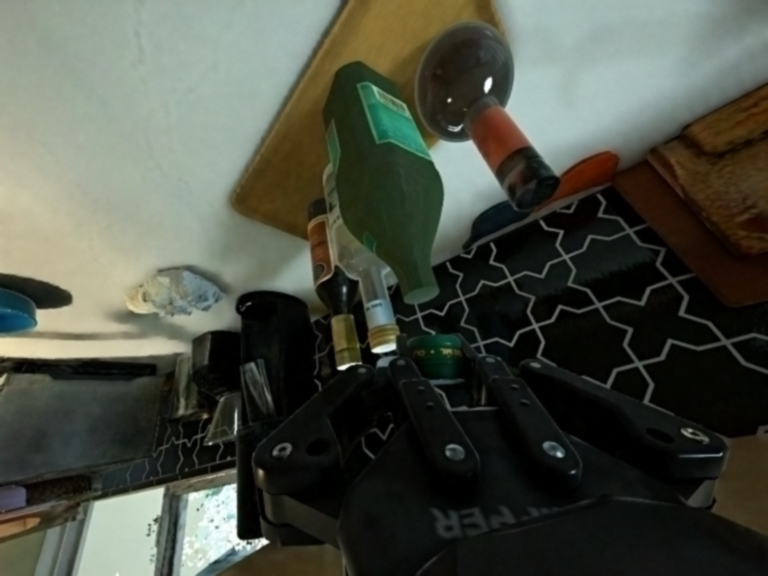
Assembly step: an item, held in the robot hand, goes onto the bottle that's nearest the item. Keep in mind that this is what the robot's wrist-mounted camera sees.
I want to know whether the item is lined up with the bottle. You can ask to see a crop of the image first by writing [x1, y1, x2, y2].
[340, 250, 510, 420]
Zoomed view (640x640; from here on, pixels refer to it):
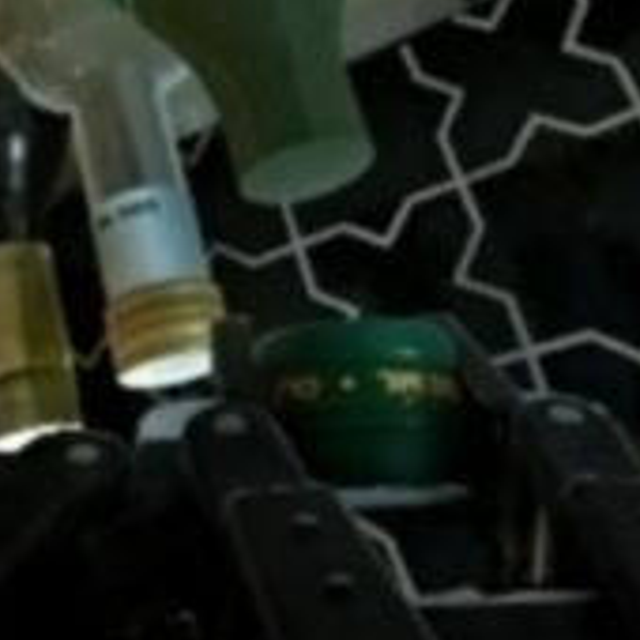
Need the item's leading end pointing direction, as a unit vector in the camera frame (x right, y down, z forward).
[-0.02, -0.90, 0.43]
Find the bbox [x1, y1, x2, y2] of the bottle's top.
[239, 137, 374, 203]
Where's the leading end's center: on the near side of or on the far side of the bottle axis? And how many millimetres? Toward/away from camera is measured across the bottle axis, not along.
Near side, 9.6 mm
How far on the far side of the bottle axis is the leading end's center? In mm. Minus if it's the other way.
-9.6
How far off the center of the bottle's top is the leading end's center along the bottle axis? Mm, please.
33.7 mm
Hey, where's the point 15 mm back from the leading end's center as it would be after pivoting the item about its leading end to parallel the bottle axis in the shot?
(379, 438)
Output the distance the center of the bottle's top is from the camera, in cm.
17.6 cm
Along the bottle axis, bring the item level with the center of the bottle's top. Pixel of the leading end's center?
(289, 155)
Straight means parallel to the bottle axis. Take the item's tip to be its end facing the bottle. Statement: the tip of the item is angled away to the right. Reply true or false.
true
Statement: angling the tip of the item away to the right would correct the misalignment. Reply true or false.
false
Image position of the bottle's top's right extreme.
(375, 151)
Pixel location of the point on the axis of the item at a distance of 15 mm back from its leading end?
(359, 441)
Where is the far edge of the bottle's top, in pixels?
(314, 197)
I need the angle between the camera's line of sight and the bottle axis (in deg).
67.0°
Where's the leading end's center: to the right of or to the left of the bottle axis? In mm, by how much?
Left, 2.0 mm
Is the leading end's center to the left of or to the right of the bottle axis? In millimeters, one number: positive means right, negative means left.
-2.0
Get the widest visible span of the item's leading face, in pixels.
201 px
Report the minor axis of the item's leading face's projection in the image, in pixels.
46 px
